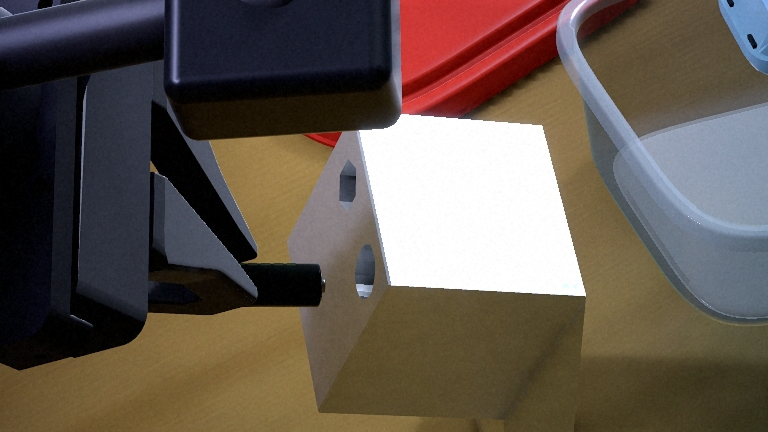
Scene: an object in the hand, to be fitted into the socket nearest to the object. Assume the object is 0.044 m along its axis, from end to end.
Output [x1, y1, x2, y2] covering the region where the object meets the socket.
[230, 180, 440, 390]
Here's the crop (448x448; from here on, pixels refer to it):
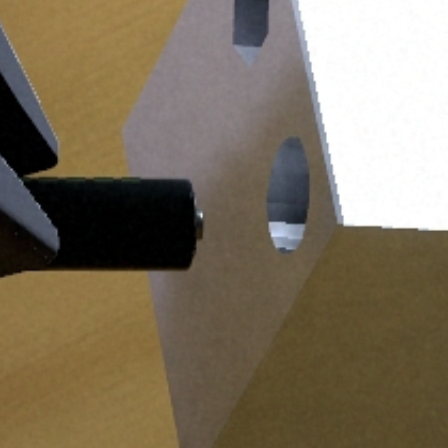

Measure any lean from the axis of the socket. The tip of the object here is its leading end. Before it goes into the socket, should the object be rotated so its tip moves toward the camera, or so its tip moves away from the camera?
It should be rotated so its tip moves away from the camera.

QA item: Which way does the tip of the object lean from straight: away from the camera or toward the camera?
The tip leans 13° toward the camera.

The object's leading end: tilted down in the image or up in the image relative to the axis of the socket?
Up
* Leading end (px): x=202, y=224
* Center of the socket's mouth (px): x=288, y=194
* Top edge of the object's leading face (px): x=202, y=179
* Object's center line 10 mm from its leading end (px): x=111, y=224
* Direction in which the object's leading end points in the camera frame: [0.99, 0.01, 0.14]
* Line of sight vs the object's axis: 83°
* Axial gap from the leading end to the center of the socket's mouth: 10 mm
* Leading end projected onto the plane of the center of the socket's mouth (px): x=286, y=229
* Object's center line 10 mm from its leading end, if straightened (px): x=116, y=220
